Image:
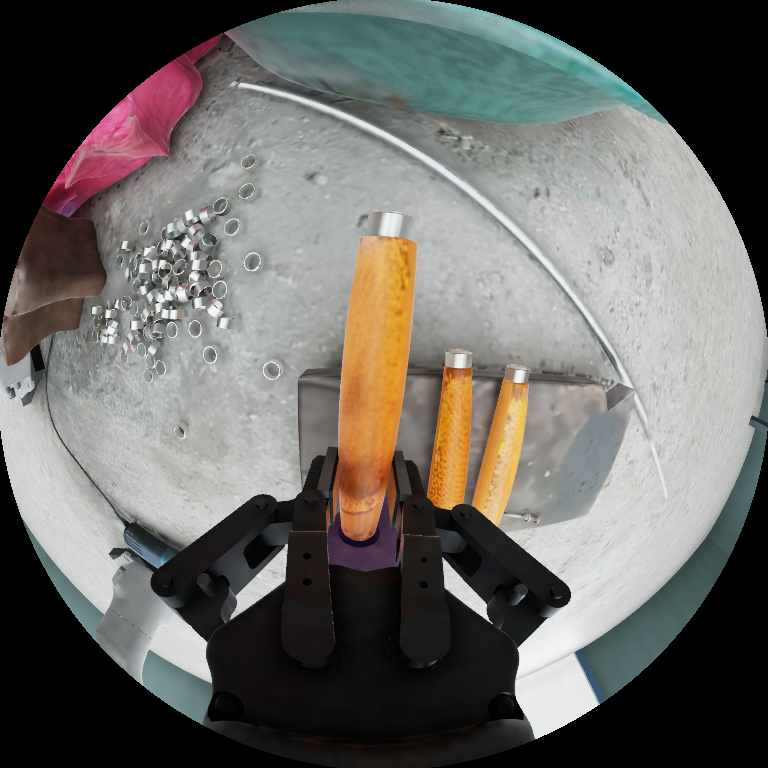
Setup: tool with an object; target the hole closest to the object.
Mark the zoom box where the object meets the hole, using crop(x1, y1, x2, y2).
crop(270, 390, 470, 590)
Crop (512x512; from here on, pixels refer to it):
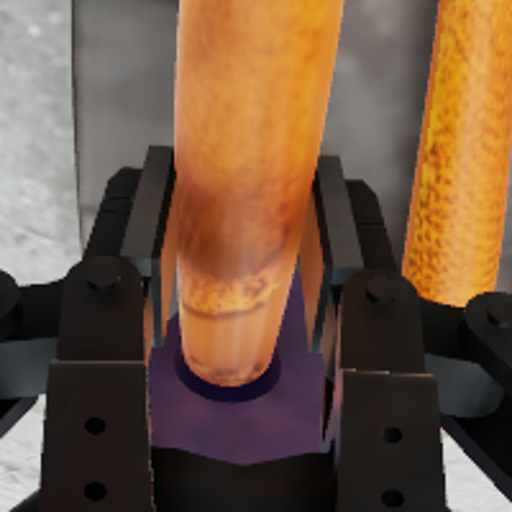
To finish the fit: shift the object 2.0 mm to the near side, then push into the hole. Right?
Not yet. Swing the object's back end 9° to the far side, pivoting on its leading end. Then make that move, and guide it straight in.
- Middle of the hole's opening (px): (227, 363)
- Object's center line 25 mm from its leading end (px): (232, 294)
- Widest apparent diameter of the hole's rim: 108 px
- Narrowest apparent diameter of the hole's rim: 75 px
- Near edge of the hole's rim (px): (224, 402)
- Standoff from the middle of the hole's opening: 1.7 mm
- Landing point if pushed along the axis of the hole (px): (226, 357)
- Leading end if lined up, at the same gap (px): (228, 358)
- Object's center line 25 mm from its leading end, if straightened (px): (233, 283)
